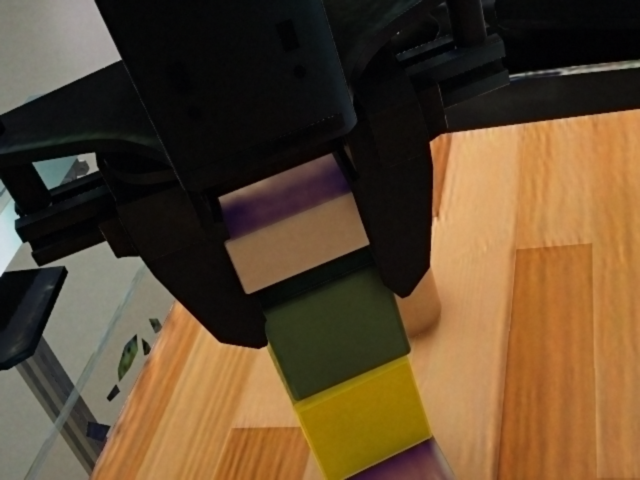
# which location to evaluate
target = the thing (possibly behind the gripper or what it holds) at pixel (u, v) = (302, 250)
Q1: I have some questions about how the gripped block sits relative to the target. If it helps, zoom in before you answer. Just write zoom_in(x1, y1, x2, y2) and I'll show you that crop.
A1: zoom_in(150, 110, 480, 440)
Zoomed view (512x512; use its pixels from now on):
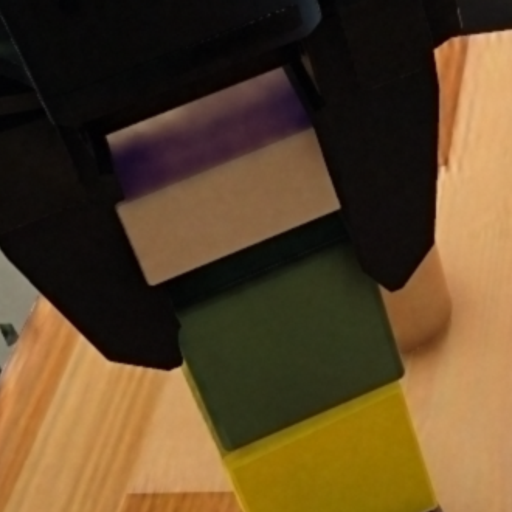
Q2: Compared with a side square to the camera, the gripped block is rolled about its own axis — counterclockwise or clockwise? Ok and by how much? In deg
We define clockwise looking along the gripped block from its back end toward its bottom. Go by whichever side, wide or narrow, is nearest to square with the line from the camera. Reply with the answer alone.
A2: 2.3° counterclockwise
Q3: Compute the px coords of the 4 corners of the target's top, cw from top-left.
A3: [121, 206], [301, 131], [364, 231], [163, 315]
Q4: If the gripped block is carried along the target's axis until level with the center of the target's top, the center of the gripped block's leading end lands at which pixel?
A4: [245, 234]
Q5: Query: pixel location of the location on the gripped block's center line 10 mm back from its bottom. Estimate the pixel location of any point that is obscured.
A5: [207, 133]
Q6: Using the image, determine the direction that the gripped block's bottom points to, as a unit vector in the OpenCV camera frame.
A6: [0.28, 0.75, 0.59]
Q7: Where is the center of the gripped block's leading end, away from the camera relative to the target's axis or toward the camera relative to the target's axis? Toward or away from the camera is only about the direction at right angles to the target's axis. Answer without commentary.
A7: Toward
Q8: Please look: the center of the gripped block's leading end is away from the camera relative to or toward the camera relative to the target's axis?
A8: Toward
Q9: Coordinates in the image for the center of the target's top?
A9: [236, 218]
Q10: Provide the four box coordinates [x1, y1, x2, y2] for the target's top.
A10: [121, 131, 364, 315]
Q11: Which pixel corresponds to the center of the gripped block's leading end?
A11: [228, 188]
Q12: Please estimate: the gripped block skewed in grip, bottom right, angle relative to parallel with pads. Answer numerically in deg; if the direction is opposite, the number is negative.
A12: 0.0
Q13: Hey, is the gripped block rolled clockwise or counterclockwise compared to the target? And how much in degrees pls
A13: 1.1° clockwise
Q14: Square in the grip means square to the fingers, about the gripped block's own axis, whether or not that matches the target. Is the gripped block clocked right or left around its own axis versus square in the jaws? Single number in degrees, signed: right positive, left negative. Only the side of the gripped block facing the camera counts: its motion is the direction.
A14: 1.5
